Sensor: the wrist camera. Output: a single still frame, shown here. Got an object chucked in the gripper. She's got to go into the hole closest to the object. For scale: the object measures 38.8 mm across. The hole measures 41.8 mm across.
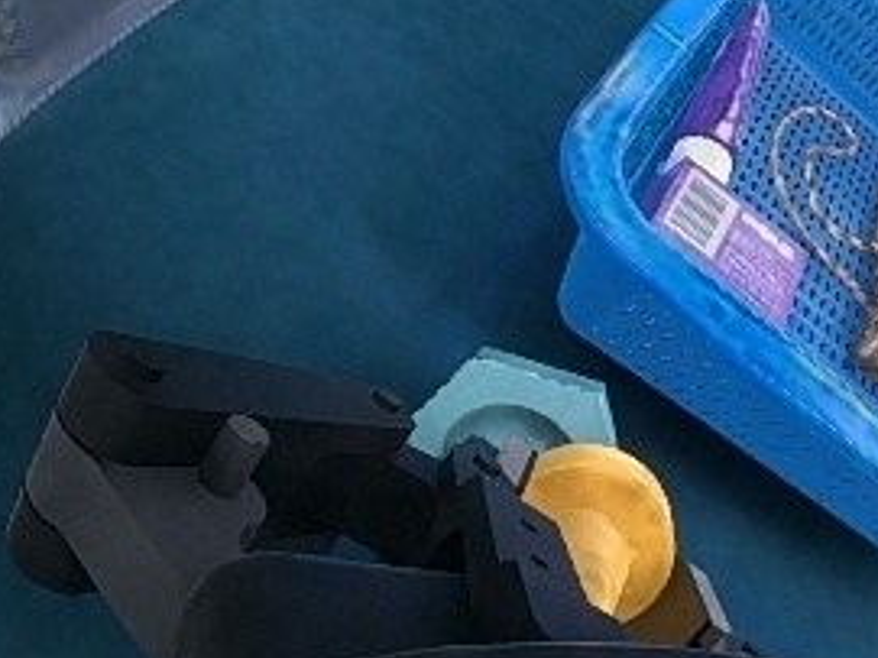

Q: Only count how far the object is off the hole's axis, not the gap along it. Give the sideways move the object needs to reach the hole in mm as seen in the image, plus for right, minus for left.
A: -22.0 mm
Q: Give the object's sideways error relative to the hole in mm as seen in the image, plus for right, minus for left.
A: +22.0 mm
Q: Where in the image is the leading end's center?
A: (586, 523)
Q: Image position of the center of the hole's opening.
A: (506, 479)
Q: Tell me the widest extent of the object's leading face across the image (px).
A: 167 px
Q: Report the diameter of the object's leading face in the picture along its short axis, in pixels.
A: 155 px
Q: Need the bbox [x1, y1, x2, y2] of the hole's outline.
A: [431, 404, 584, 550]
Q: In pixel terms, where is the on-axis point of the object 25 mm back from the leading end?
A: (579, 567)
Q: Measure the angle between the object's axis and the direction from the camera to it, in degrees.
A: 21°
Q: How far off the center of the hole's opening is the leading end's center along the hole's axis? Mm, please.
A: 29.1 mm
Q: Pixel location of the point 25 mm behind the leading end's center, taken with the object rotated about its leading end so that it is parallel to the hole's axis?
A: (578, 570)
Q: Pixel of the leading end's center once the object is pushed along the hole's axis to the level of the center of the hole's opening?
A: (592, 481)
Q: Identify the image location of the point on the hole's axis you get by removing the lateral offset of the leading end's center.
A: (486, 520)
